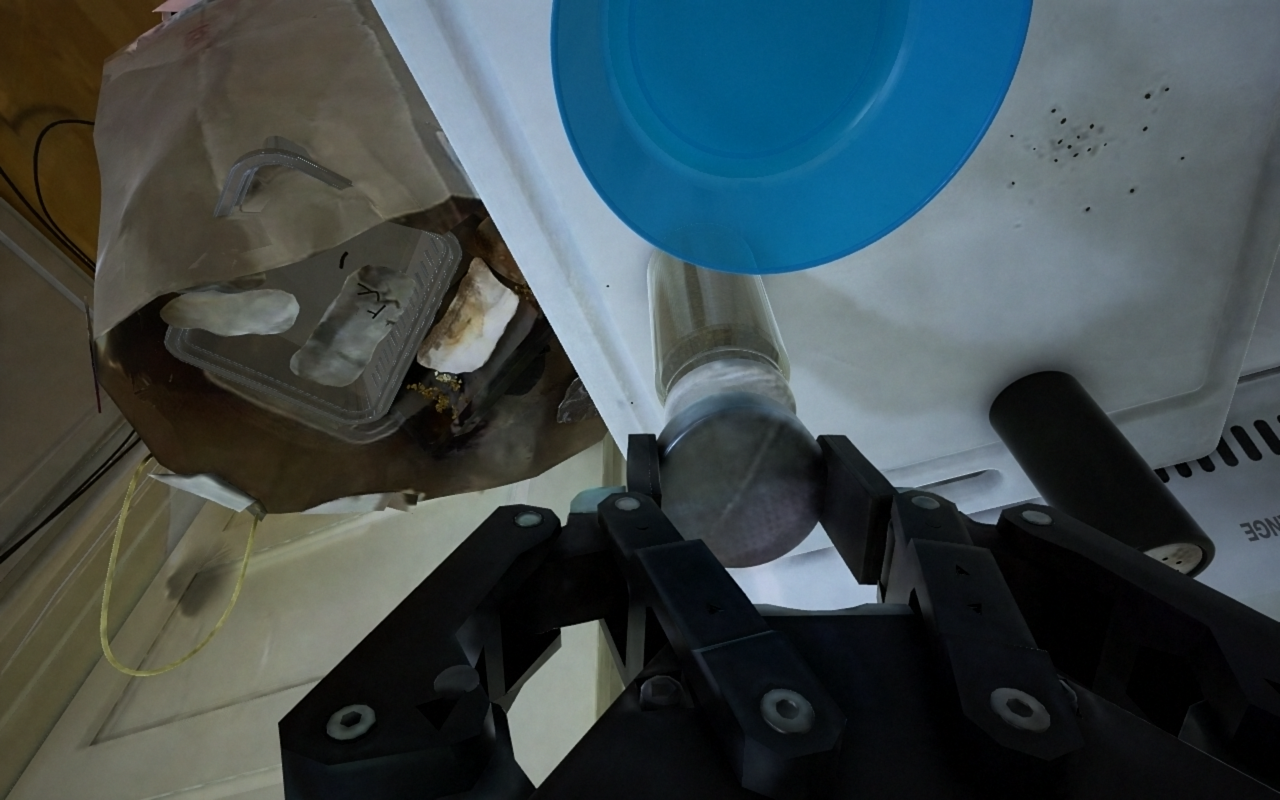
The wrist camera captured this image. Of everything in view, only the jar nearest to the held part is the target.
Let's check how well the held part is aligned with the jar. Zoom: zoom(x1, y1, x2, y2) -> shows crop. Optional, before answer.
zoom(610, 270, 900, 560)
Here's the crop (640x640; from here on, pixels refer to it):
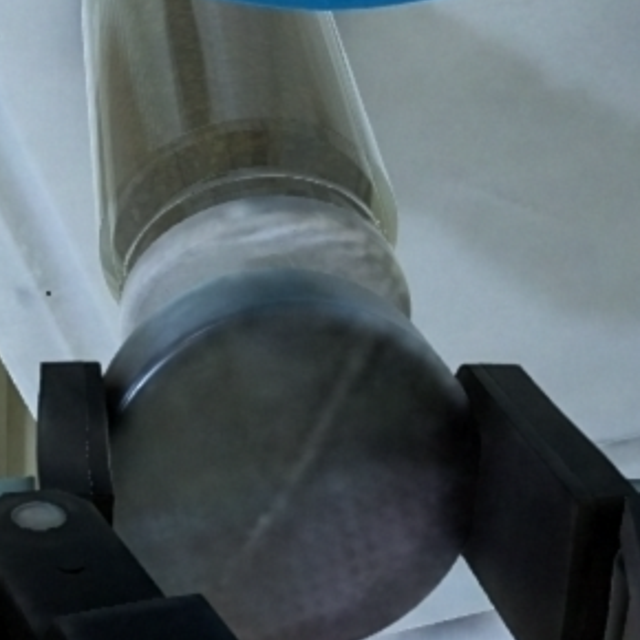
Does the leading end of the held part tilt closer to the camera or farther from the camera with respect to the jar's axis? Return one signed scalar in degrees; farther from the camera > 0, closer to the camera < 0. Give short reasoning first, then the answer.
Leading end at (268, 439)
10 mm back along its center line: (283, 475)
If it were straight, that would be at (280, 501)
The difference has a component of 20.7 px closer to the camera
At about 5.7 px/mm, that's 20.7 / 5.7 = 3.6 mm
Its rear end leans asin(3.6 / 10) = 21° that way, so its leading end points farther from the camera
Answer: 21
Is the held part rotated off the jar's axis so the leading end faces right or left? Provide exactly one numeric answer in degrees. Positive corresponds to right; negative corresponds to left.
-5
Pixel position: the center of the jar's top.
(266, 336)
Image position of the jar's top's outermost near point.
(245, 223)
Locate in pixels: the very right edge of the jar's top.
(414, 308)
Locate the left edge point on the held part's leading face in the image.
(90, 478)
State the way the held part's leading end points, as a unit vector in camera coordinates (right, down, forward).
[-0.03, -0.31, 0.95]
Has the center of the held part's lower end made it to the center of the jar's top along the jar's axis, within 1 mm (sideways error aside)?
no
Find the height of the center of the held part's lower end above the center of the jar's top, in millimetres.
18.0 mm
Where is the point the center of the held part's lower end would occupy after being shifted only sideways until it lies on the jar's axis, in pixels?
(286, 435)
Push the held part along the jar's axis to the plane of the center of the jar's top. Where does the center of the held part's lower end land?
(249, 339)
